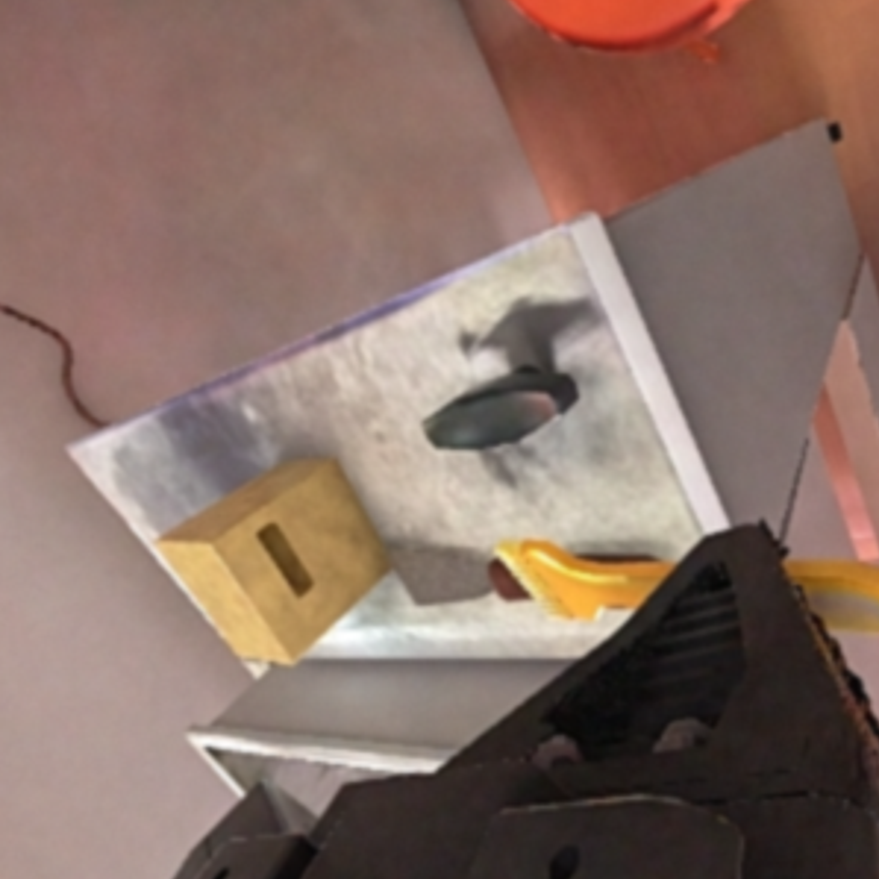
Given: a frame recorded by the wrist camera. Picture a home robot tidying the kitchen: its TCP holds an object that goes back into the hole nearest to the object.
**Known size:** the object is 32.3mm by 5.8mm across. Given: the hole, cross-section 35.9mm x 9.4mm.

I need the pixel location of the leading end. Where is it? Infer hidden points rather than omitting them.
(528, 578)
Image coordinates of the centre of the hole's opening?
(286, 560)
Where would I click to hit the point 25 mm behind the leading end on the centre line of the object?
(572, 581)
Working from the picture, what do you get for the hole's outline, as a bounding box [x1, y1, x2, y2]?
[256, 521, 313, 596]
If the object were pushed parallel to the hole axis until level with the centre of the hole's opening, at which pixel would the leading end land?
(284, 566)
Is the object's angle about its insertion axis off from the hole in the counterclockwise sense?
Yes.
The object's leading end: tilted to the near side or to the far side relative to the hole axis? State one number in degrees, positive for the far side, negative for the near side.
21
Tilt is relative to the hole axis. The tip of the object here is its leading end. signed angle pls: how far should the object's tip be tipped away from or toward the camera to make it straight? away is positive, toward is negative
-21°
